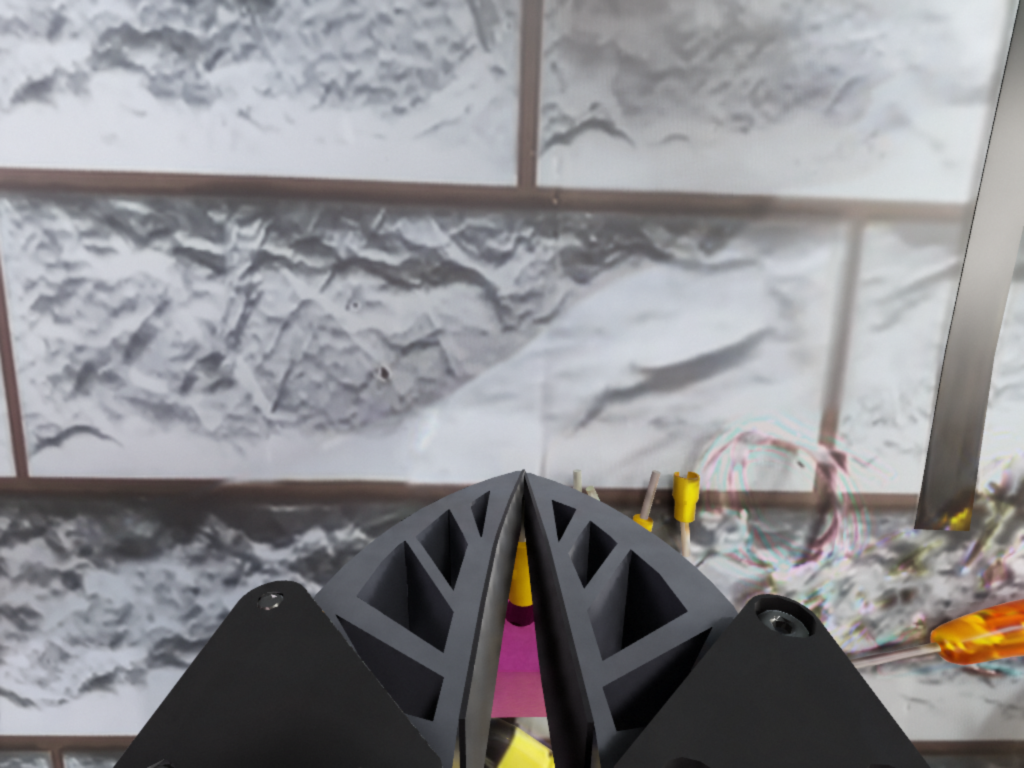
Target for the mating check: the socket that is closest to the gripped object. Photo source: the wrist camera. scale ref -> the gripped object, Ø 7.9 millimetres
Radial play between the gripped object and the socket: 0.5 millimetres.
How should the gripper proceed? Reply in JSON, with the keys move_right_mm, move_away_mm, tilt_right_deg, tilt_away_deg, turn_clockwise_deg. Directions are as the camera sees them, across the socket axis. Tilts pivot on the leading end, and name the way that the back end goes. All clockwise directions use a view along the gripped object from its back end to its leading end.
{"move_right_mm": 0.0, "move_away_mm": -1.9, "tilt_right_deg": 13, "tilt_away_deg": -19, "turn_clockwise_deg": 0}
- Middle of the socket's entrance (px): [520, 608]
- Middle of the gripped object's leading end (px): [523, 595]
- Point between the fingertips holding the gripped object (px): [522, 514]
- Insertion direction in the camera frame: [-0.12, 0.77, 0.63]
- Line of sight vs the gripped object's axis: 50°
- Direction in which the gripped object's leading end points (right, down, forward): [0.03, 0.95, 0.31]
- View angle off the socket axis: 28°
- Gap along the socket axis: 2.7 mm
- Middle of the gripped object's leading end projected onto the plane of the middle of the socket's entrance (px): [521, 600]
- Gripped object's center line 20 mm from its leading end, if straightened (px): [535, 548]
